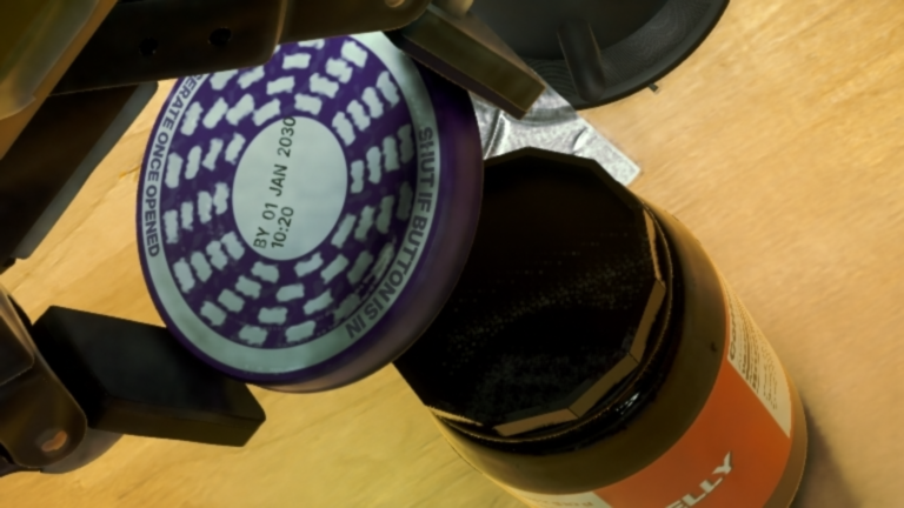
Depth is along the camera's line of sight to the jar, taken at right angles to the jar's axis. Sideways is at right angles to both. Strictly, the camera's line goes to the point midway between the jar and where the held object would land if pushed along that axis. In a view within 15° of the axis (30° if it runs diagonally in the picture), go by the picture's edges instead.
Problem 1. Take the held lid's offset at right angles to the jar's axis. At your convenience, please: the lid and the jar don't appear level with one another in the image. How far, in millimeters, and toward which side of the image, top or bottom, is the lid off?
Toward the bottom, 13.0 mm
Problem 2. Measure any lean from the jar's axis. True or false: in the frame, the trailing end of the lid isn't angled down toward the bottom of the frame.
False
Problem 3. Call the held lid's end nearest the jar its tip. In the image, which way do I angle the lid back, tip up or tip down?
Tip down
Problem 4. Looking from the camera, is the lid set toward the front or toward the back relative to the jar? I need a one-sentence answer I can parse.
It is set toward the back.
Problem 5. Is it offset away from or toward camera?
Away
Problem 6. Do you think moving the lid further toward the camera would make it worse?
No
